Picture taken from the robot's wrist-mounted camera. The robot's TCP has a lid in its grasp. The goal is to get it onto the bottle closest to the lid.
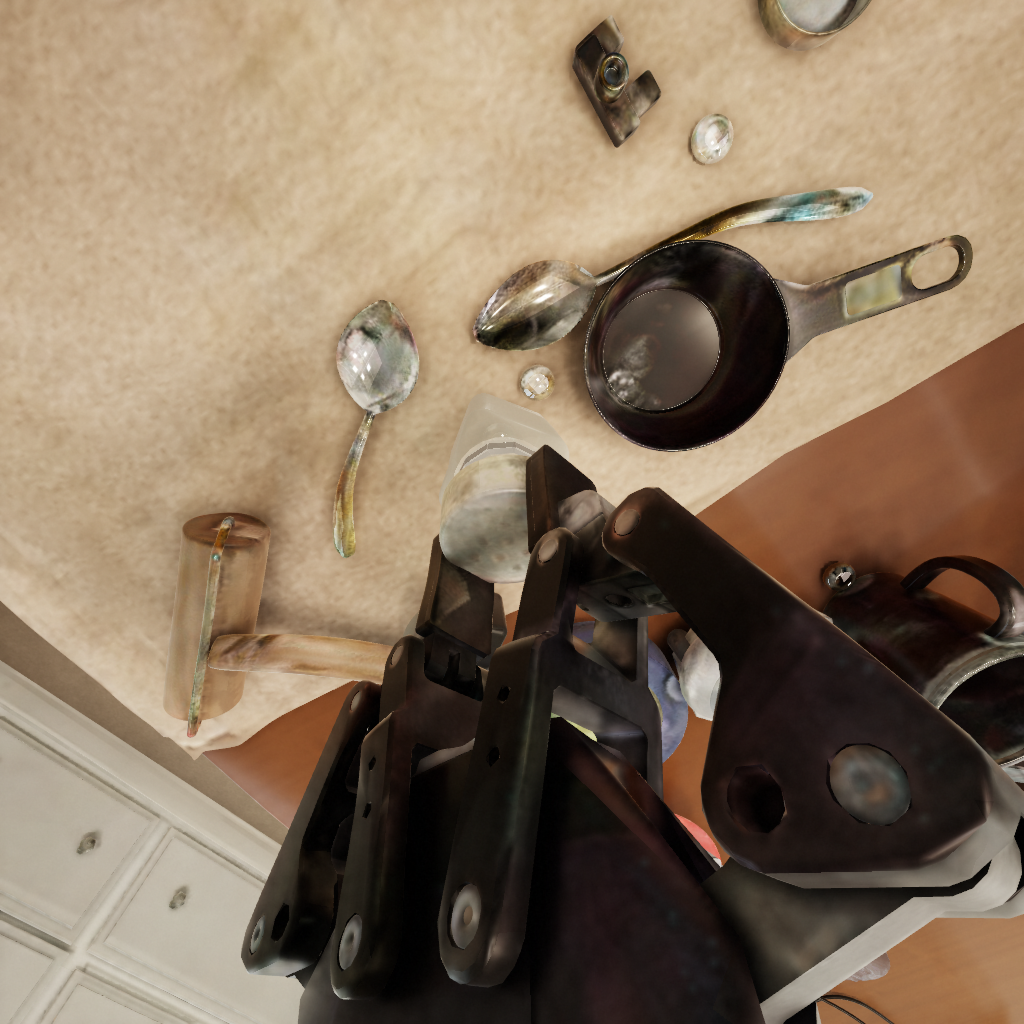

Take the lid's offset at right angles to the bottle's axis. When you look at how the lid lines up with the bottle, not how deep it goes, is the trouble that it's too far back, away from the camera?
No
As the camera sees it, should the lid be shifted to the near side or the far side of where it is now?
the far side
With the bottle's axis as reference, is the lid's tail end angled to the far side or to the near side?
Far side
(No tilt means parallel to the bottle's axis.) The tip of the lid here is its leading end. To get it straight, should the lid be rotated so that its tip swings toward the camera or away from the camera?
Away from the camera
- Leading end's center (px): (506, 504)
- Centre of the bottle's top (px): (505, 498)
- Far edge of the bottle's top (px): (509, 545)
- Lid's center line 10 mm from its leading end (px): (508, 527)
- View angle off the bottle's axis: 18°
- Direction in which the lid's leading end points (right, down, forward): [-0.06, -0.71, 0.70]
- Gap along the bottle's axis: 11.5 mm
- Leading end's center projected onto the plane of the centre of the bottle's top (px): (505, 493)
